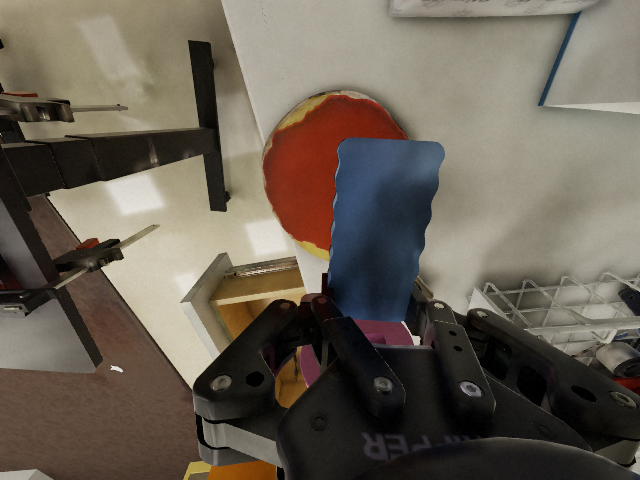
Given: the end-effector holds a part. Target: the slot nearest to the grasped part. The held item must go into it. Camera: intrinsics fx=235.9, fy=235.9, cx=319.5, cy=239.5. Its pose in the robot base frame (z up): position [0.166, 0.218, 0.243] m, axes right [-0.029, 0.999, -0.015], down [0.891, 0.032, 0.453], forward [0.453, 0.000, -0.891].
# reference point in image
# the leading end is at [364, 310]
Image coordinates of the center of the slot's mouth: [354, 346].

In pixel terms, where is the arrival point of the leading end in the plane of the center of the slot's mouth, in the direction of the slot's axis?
[375, 367]
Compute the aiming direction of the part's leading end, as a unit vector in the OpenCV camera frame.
[-0.05, 0.93, 0.36]
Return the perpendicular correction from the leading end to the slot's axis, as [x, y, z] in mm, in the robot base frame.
[3.8, -14.1, -21.1]
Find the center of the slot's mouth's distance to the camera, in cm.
22.9 cm
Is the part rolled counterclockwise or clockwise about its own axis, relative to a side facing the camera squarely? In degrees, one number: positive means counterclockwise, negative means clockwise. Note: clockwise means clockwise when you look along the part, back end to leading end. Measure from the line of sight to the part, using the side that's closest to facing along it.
12
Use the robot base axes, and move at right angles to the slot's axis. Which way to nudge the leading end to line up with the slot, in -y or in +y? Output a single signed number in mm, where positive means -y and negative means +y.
14
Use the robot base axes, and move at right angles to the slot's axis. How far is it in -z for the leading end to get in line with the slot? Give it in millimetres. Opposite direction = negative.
21
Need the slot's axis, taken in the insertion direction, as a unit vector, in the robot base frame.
[0.96, 0.26, 0.00]
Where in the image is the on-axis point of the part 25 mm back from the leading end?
[368, 278]
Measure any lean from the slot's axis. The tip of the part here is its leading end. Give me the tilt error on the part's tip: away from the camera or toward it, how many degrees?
Toward the camera, 5°
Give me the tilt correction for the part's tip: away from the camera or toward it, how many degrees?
Away from the camera, 5°
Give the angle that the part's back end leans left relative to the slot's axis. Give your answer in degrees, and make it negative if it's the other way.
-17
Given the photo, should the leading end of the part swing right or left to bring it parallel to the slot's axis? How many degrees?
17° right
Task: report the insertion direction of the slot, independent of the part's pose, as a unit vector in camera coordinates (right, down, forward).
[0.24, 0.87, 0.44]
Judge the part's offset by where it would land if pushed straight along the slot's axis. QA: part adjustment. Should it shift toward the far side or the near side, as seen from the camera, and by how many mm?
Far side, 22 mm
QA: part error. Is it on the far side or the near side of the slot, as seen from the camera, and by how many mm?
Near side, 22 mm
